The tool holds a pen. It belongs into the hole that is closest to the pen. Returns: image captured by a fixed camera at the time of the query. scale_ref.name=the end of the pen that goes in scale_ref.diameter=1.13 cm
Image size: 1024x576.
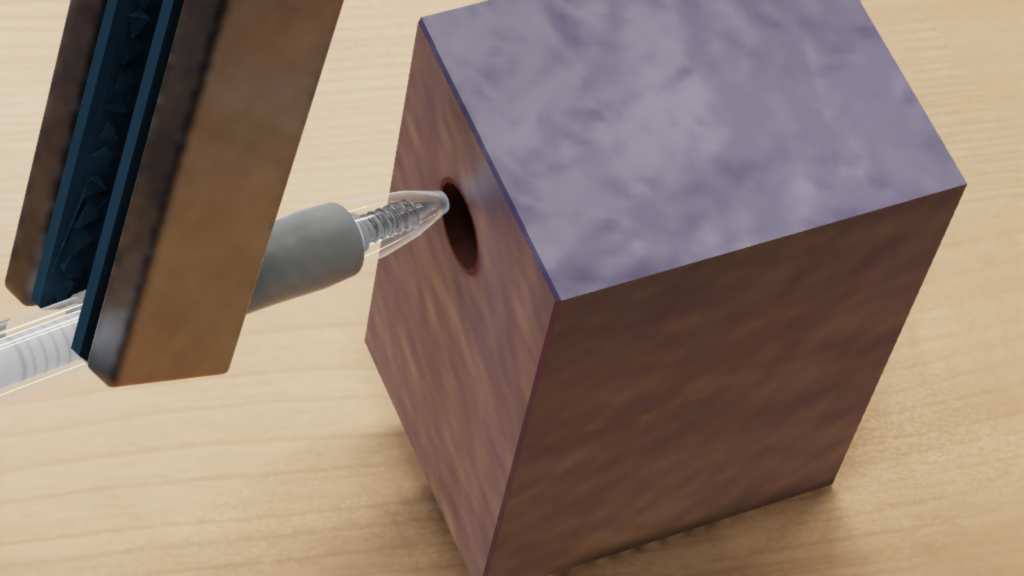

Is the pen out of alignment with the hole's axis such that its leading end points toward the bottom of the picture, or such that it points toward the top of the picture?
up
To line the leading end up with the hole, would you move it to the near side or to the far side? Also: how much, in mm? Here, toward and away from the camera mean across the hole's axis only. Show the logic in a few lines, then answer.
Leading end at [442, 201], hole at [459, 226]
Gap along the axis ≈ 1.8 mm
Pushed straight in, it lands at [454, 198]
Its miss has a component of 2.6 px to the near side
Scale that way ≈ 2.14 px/mm
Offset = 2.6 / 2.14 = 1.2 mm
Answer: far side, 1.2 mm
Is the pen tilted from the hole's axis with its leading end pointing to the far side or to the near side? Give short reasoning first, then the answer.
If it were straight, the pen would be seen about 72° from end-on
It's seen about 58° from end-on
Its back end leans 72 - 58 = 14° to the near side, so its leading end points to the far side
Answer: far side
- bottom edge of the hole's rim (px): [471, 270]
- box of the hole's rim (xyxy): [441, 182, 477, 270]
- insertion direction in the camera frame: [0.91, -0.26, 0.32]
